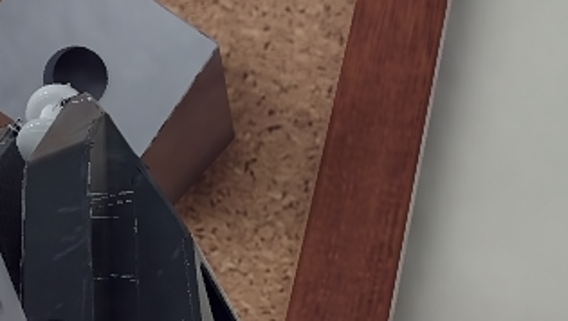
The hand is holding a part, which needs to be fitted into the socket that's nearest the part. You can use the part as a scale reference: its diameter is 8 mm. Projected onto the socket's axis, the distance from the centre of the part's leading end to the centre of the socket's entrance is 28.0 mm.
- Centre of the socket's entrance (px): (75, 78)
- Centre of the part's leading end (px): (69, 83)
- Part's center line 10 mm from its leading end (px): (59, 108)
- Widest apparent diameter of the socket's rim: 65 px
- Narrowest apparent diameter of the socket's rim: 64 px
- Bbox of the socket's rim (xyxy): [43, 45, 107, 110]
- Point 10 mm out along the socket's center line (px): (69, 79)
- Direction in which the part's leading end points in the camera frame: [0.01, -0.31, 0.95]
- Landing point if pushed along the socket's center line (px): (86, 78)
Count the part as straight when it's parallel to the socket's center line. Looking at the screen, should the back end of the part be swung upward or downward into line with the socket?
upward
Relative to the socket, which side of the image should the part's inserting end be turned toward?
Left
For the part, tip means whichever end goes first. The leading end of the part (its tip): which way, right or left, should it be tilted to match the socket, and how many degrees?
Left, 2°
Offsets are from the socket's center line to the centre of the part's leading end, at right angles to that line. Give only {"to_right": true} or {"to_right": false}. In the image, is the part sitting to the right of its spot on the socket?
{"to_right": true}
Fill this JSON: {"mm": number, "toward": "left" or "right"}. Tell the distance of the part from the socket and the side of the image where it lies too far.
{"mm": 2, "toward": "right"}
